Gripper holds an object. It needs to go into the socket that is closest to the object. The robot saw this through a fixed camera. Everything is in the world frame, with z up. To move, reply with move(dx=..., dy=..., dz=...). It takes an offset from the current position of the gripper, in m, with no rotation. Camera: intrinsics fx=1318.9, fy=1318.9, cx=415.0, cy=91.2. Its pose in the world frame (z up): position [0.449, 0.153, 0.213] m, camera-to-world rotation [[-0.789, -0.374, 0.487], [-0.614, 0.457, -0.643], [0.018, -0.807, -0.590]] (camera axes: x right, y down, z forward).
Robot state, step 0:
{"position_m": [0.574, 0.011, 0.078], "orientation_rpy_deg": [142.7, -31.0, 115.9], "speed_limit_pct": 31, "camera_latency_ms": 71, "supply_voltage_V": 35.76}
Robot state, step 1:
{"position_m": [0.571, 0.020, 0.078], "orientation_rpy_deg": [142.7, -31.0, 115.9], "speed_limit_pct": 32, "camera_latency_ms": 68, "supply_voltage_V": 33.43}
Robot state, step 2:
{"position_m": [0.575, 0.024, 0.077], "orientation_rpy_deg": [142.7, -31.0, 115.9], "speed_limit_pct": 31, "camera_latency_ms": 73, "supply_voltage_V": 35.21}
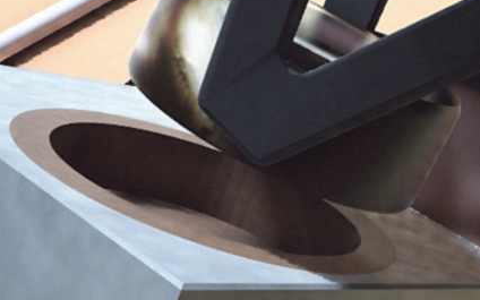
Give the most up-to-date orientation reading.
[142.7, -31.0, 115.9]
